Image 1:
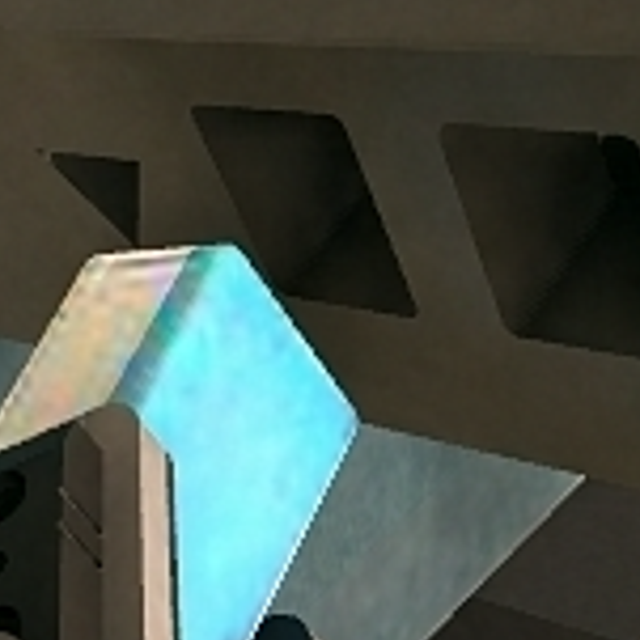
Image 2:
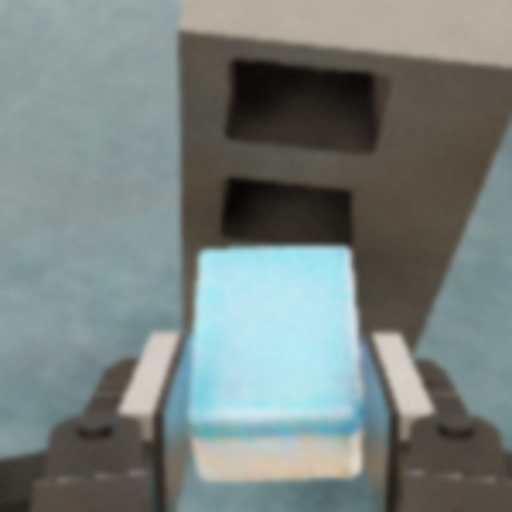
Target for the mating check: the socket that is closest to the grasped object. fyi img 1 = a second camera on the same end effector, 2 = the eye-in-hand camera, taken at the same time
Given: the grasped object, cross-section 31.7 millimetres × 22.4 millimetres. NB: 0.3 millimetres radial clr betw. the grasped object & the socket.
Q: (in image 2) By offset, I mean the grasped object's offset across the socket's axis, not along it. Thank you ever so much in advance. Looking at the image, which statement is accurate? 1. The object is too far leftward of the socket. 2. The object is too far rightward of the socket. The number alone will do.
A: 1

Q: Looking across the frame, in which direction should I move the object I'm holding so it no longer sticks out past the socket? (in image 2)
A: To the right.

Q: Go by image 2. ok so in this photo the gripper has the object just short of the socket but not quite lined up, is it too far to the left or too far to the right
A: too far to the left

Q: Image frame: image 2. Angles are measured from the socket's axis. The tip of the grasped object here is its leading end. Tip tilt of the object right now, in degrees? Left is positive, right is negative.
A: +4°

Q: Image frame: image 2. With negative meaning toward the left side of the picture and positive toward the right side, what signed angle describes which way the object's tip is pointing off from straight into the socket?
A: -4°

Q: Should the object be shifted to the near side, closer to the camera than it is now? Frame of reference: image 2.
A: No

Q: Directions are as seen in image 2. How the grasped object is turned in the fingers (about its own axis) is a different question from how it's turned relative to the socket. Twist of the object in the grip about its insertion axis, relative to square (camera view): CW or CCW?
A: CCW

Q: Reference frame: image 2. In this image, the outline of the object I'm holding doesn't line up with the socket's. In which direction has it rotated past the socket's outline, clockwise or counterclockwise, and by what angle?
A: Counterclockwise, 7°.

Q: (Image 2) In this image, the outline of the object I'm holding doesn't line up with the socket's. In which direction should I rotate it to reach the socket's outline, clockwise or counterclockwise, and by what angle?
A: Clockwise, 7°.

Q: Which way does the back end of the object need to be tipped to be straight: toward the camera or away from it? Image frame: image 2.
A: The back end needs to be tipped away from the camera.
